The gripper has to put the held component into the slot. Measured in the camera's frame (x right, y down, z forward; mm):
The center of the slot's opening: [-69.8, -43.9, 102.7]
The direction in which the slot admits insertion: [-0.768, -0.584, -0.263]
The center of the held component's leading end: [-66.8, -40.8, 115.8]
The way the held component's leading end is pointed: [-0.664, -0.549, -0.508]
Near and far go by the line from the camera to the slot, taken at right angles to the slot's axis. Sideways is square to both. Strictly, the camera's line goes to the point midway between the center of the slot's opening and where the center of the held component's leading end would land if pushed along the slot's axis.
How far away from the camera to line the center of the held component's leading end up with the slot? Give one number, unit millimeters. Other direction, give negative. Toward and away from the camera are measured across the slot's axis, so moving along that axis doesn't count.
-12

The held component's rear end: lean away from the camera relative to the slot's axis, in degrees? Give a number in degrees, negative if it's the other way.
15

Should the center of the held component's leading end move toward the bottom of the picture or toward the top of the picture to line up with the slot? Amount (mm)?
0 mm

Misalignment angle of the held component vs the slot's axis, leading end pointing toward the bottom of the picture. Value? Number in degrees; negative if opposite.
-1
